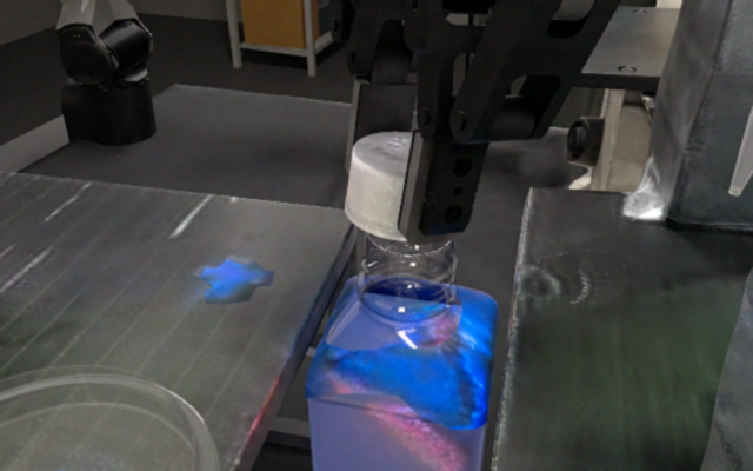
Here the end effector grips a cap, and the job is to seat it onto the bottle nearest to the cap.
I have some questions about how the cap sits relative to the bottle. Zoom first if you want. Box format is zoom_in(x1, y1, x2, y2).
zoom_in(250, 100, 460, 310)
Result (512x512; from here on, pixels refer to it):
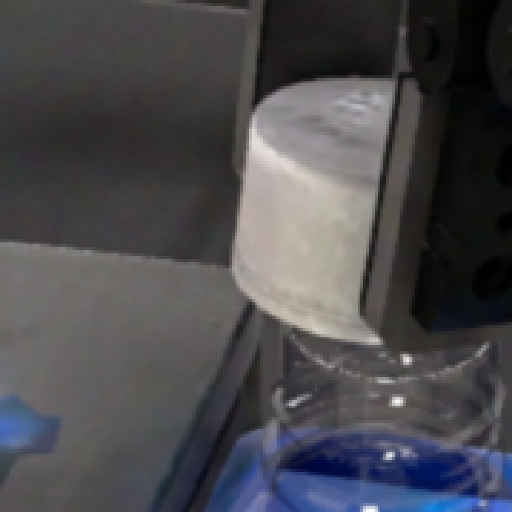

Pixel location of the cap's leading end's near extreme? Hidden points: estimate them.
(367, 345)

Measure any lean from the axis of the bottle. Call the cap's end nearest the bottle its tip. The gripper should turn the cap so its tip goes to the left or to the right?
So the tip goes to the right.

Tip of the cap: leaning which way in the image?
Left

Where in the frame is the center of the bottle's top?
(390, 320)

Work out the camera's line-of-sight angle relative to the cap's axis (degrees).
62 degrees

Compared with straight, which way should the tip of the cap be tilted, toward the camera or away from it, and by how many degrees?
Away from the camera, 2°

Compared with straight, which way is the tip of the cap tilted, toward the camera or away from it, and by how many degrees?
Toward the camera, 2°

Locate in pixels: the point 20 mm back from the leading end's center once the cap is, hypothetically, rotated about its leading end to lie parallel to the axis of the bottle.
(371, 150)

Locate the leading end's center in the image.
(369, 274)

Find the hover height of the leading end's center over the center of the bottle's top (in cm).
0.88 cm

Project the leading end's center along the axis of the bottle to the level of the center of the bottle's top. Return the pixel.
(368, 326)
